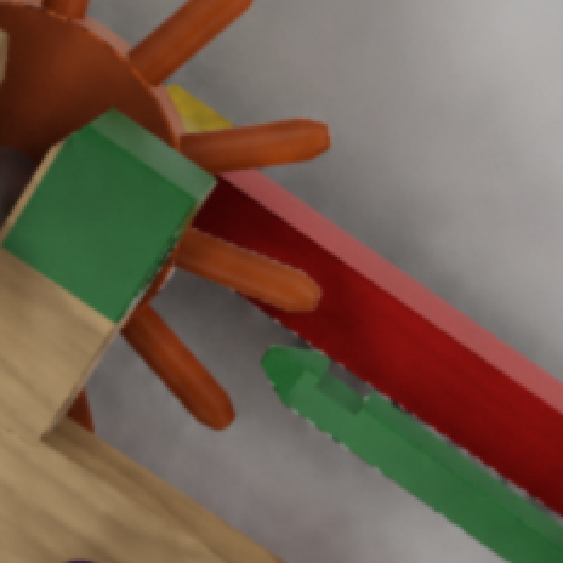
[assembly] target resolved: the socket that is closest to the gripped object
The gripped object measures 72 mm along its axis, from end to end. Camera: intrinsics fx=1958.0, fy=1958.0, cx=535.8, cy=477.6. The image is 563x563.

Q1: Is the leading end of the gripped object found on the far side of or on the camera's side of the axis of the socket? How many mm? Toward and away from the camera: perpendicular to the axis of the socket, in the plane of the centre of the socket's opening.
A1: Unclear from this view: somewhere between 11.0 mm to the camera's side and 7.0 mm to the far side. I'd look again from closer, or from another side.
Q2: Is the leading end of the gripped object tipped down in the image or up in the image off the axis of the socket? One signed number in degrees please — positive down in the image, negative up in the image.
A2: -2
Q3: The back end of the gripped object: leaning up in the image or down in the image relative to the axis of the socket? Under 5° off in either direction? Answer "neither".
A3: neither
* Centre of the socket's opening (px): [161, 260]
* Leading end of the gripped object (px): [265, 353]
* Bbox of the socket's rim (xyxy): [138, 228, 183, 292]
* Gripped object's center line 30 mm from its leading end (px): [515, 530]
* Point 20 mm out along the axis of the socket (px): [333, 376]
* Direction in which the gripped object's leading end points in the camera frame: [-0.80, -0.58, -0.15]
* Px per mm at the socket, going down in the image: 10.3
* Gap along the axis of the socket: 13.2 mm
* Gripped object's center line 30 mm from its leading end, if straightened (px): [520, 522]
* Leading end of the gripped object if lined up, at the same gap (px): [275, 337]
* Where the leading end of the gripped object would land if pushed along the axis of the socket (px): [149, 275]
